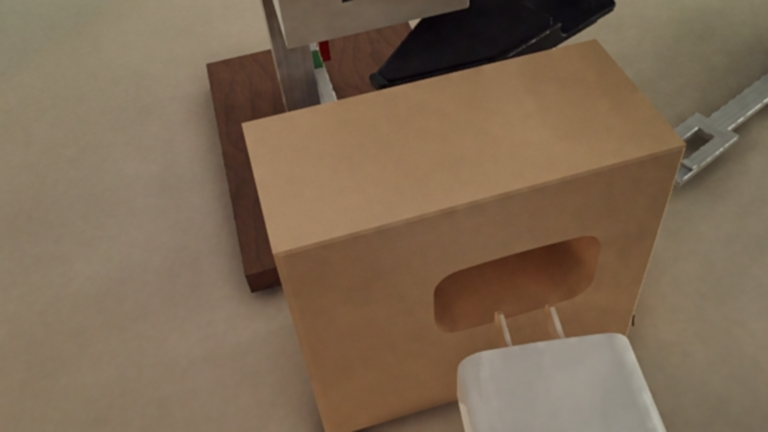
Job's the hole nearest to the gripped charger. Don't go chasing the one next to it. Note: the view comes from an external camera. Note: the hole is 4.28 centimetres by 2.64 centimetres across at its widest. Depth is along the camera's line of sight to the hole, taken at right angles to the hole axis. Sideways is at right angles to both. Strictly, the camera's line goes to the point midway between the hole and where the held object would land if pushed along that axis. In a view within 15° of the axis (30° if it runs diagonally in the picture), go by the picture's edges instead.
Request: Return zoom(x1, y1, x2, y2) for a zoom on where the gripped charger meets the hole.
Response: zoom(310, 122, 620, 432)
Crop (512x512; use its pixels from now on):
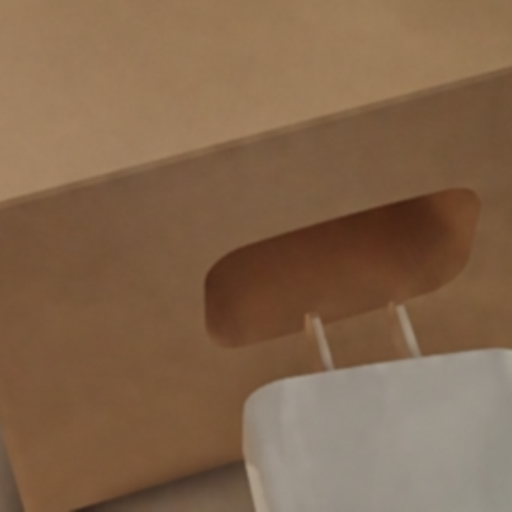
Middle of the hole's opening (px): [341, 271]
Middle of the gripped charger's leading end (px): [351, 312]
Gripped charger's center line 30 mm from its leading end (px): [408, 494]
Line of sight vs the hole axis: 58°
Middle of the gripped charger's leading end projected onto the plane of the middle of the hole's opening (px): [343, 297]
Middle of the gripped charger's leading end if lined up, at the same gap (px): [349, 285]
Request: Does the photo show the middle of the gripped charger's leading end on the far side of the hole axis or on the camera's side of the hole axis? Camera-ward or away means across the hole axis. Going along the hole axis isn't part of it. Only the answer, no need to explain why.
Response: Far side
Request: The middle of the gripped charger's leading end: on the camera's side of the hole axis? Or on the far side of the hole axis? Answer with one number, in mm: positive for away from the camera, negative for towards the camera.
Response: 7
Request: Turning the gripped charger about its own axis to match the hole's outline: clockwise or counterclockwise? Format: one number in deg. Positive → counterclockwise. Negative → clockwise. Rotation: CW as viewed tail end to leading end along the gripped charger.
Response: 1
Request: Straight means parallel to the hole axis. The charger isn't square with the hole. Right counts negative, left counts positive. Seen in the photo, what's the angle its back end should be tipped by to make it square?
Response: -8°
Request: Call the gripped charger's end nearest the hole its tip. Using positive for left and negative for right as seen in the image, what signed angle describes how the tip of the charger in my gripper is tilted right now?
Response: -8°
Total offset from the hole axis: 7 mm
